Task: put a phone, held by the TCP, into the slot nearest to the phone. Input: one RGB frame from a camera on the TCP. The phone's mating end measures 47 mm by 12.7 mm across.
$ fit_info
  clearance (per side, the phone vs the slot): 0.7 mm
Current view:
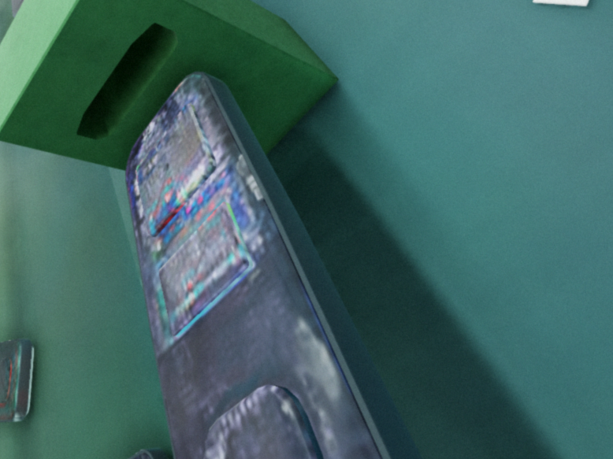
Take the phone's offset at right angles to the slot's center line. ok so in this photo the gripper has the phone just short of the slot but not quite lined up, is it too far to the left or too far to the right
too far to the right

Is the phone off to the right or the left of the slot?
It's off to the right.

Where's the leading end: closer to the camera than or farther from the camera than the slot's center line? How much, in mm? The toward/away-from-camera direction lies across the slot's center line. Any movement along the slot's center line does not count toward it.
11.6 mm farther

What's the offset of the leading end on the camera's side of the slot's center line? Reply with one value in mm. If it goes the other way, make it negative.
-11.6

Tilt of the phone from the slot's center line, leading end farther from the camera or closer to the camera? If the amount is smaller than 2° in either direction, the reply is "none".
farther

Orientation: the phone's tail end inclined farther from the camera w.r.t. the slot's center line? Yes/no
no

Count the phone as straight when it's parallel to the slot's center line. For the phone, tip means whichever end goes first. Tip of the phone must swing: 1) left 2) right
1

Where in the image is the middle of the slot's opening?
[125, 86]

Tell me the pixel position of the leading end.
[167, 115]

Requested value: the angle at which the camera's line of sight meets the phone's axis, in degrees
41.5

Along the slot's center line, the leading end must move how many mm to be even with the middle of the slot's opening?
7.9 mm

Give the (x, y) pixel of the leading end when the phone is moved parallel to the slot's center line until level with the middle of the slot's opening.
[161, 100]
